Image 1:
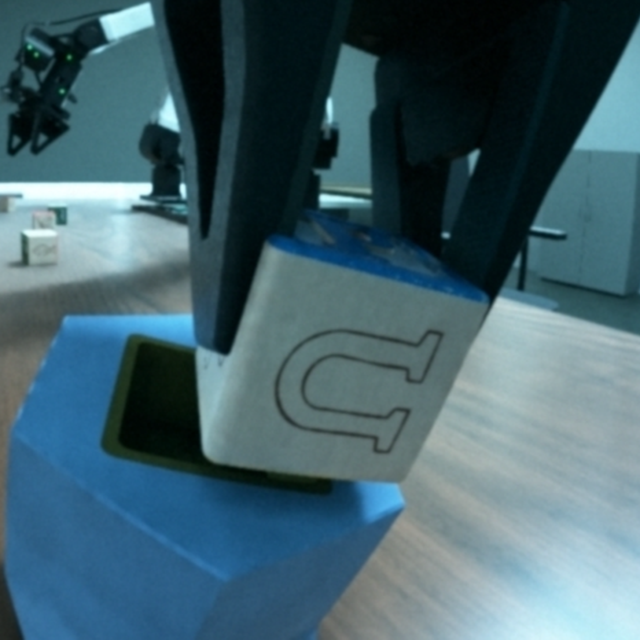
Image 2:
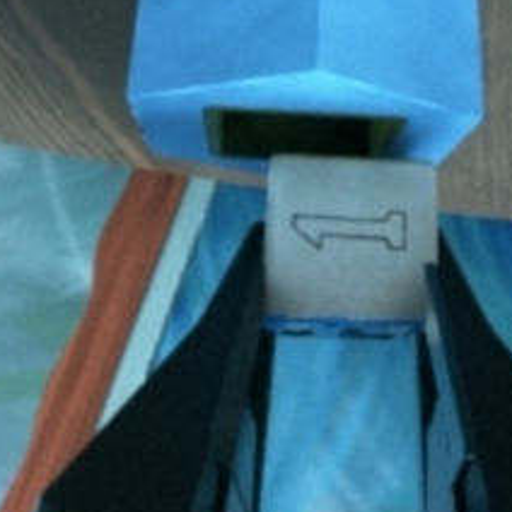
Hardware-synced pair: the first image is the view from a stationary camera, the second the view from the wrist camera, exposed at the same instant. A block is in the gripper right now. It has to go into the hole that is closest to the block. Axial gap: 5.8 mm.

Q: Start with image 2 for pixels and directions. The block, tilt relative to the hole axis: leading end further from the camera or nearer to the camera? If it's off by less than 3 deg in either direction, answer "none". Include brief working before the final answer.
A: If it were straight, the block would be seen about 77° from end-on
It's seen about 73° from end-on
Its back end leans 77 - 73 = 4° nearer to the camera, so its leading end points further from the camera
Answer: Further

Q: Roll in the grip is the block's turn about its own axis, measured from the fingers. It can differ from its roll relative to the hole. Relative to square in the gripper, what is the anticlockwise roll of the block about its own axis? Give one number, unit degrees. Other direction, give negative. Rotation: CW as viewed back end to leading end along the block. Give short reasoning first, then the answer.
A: Across its leading end, its midline runs from (270,176) to (422,183)
Square in the fingers, that would run from (270,178) to (423,181)
So it's rolled about 5° clockwise
Answer: -5

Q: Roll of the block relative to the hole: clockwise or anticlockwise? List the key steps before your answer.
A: Across its leading end, its midline runs from (270,176) to (422,183)
Matched to the hole, that would run from (270,175) to (421,183)
So it's rolled about 2° anticlockwise
Answer: Anticlockwise

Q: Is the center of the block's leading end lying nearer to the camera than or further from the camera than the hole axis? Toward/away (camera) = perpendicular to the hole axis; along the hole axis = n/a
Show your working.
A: Image 2: leading end at (346,180), hole at (299,139)
Image 1: leading end at (290,418), hole at (218,406)
Let g be the gap along the axis, d the offset away from image 2's camera, and s the offset to the right in image 2
s ≈ 9.4 mm
In image 2 it looks 7.7 mm out along the axis: 0.96 g + 0.28 d - 0.01 s = 7.7
In image 1 it looks 2.0 mm out along the axis: 0.82 g - 0.55 d + 0.18 s = 2.0
Solving: g = 5.8 mm, d = 8.0 mm
Answer: Further

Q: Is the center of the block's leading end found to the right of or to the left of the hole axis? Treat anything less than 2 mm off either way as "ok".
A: Right

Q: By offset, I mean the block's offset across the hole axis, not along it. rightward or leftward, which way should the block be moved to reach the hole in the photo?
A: leftward
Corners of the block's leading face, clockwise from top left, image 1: (193,354), (349,385), (407,488), (201,464)
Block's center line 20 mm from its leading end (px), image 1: (333,305)
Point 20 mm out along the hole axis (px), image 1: (254,306)
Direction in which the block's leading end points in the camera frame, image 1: [-0.29, 0.93, 0.23]
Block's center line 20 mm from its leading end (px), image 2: (344,278)
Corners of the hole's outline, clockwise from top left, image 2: (215,109), (395,119), (368,163), (220,155)
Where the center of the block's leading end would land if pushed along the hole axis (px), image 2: (347,152)
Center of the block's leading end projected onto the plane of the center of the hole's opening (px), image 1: (278,444)

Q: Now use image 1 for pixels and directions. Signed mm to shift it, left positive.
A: 11.7 mm
